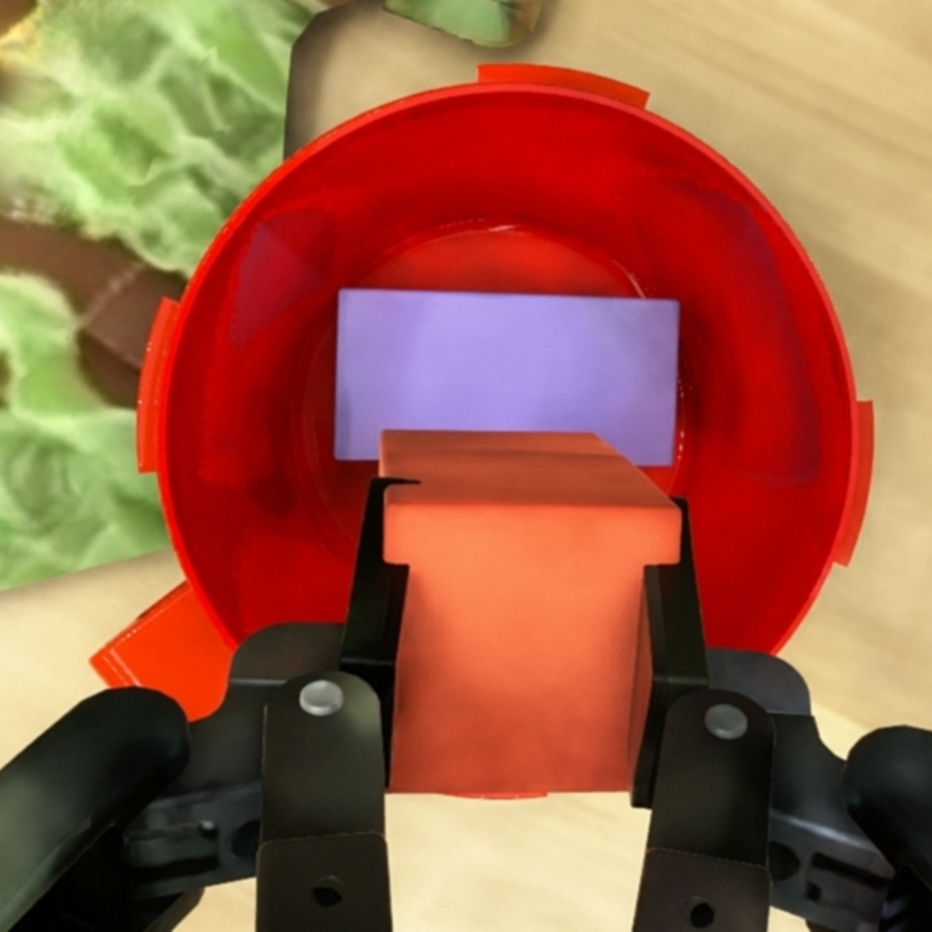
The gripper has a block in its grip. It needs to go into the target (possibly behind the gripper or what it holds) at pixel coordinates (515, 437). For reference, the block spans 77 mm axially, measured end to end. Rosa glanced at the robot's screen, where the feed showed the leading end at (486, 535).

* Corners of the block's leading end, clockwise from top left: (379, 428), (596, 431), (589, 639), (375, 639)
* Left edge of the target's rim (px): (165, 439)
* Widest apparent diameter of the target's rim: 686 px
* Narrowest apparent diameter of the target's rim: 675 px
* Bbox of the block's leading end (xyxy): [375, 428, 596, 639]
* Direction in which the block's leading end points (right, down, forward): [-0.11, -0.11, 0.99]
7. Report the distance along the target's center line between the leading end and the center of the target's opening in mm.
Can't tell exactly when looking along the axis: probably 12 to 43 mm. A side view would help.
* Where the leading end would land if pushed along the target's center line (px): (477, 513)
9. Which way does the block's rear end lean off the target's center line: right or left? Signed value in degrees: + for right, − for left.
1
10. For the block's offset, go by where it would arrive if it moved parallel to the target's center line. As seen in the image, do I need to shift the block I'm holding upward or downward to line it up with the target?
upward
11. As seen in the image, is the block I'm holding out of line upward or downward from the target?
downward
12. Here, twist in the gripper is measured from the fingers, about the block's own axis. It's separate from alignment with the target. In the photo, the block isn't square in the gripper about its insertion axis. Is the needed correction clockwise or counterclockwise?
Clockwise
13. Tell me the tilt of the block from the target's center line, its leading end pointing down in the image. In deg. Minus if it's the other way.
-4
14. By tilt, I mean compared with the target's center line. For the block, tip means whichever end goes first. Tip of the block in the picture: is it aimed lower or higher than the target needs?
higher
